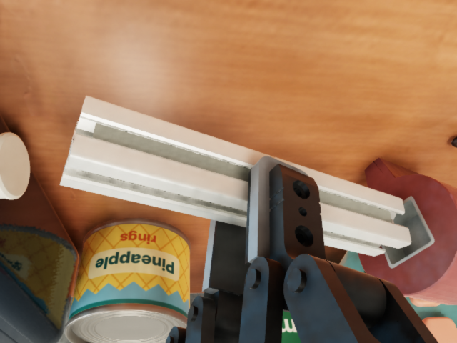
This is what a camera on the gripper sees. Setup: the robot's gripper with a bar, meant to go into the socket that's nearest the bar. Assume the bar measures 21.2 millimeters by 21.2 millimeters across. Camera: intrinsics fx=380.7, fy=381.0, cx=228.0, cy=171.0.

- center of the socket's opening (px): (401, 232)
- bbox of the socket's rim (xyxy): [375, 198, 431, 265]
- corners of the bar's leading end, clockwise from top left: (364, 213), (401, 197), (412, 244), (371, 257)
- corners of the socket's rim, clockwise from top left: (375, 224), (410, 198), (431, 240), (391, 265)
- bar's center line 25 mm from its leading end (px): (344, 215)
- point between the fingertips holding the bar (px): (259, 204)
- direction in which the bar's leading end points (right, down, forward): [0.88, 0.25, 0.41]
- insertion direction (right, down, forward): [0.88, 0.27, 0.40]
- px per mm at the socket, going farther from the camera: 1.8
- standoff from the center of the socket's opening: 12 mm
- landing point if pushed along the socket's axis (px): (405, 233)
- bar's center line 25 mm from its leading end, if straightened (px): (343, 214)

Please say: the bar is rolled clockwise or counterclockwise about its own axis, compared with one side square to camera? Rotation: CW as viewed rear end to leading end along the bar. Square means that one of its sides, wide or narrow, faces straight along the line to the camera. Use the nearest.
counterclockwise

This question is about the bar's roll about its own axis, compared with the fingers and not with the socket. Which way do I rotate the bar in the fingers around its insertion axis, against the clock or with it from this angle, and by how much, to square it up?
Against the clock, 5.9°

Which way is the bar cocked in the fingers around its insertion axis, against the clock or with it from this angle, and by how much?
With the clock, 5.9°

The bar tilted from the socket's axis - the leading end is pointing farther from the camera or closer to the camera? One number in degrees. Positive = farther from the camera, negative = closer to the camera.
0.5

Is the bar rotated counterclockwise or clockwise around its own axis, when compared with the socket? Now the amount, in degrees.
13.9° clockwise

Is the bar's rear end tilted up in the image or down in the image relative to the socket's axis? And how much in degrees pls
1.0° down

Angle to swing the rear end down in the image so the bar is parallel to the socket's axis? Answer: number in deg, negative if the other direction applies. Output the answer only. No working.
-1.0

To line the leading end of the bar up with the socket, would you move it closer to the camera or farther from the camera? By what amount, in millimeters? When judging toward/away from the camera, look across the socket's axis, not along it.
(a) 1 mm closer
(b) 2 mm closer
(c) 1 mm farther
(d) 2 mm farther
d

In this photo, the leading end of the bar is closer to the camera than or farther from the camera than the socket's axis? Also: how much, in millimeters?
2 mm closer
